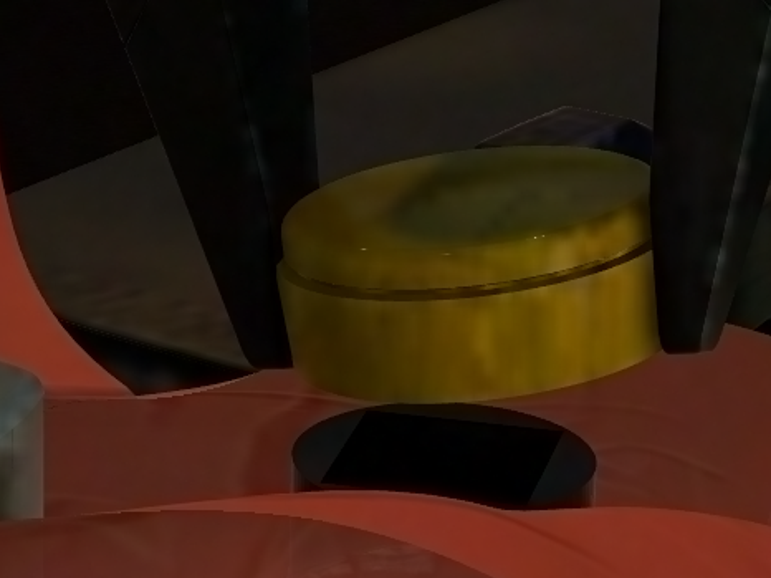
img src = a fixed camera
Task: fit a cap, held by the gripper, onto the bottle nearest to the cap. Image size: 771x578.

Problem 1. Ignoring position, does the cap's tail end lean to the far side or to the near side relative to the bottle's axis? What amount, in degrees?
3 deg to the far side
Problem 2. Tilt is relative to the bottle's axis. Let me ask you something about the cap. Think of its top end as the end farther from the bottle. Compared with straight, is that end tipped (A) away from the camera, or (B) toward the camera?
A
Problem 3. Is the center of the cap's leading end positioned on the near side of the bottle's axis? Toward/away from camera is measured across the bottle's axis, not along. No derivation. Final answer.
Yes
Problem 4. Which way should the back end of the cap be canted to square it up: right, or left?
It should be canted right.
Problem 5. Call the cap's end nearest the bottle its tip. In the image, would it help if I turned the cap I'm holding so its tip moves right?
No
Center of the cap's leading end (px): (488, 338)
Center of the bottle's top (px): (444, 455)
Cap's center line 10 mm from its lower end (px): (476, 243)
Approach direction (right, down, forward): [-0.05, 0.93, 0.36]
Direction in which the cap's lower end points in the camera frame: [0.11, 0.94, 0.32]
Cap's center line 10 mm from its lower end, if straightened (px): (492, 244)
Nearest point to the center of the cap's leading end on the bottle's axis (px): (449, 333)
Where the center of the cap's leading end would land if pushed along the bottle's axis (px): (482, 461)
